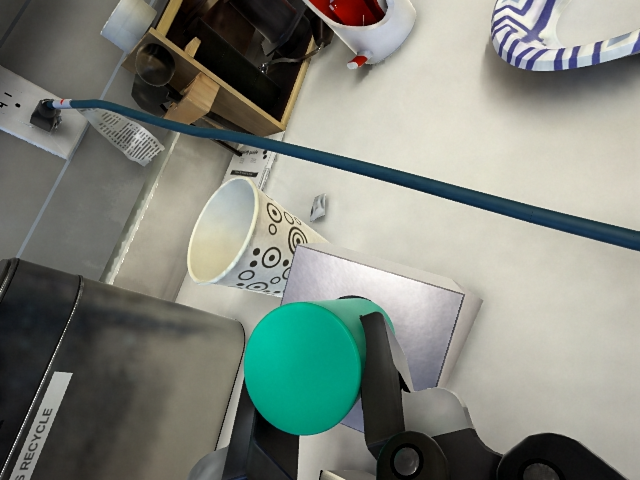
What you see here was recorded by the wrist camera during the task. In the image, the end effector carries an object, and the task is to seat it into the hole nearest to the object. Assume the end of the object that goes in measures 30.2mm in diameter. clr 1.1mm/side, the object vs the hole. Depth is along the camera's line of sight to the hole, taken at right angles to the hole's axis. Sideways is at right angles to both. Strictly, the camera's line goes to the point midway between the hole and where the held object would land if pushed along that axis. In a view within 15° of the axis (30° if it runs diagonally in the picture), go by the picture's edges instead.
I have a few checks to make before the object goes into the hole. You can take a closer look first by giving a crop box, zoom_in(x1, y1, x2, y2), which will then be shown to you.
zoom_in(200, 180, 500, 480)
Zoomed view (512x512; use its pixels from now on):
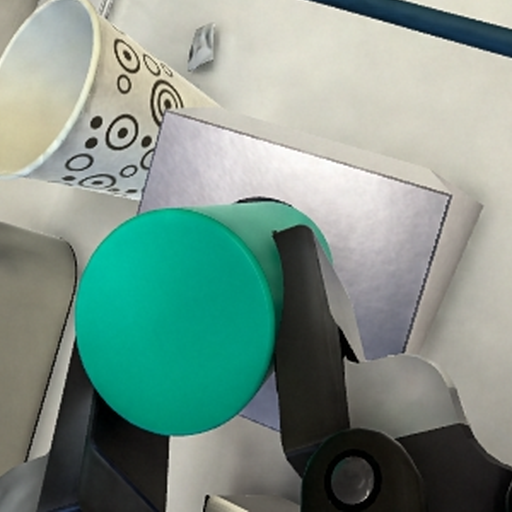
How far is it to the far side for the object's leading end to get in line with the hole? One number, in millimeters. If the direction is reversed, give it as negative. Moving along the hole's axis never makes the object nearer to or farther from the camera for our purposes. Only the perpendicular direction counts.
5.0
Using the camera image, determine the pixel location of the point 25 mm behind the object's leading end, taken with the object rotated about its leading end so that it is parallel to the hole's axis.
x=248, y=302
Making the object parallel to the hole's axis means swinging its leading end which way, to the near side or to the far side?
near side
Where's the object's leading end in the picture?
x=268, y=268
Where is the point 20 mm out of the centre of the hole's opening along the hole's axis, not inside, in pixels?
x=246, y=281
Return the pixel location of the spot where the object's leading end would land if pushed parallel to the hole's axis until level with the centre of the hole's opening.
x=279, y=248
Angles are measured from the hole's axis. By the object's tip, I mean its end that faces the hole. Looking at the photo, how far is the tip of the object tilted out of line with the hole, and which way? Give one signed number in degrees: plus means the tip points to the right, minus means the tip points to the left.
9°
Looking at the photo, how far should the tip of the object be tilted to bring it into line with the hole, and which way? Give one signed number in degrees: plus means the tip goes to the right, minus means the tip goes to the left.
-9°
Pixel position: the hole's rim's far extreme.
x=229, y=310
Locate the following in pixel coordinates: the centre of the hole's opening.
x=261, y=259
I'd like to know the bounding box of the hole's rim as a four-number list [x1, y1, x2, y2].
[200, 196, 324, 321]
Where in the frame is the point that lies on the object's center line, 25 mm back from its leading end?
x=237, y=282
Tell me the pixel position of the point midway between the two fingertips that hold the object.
x=221, y=295
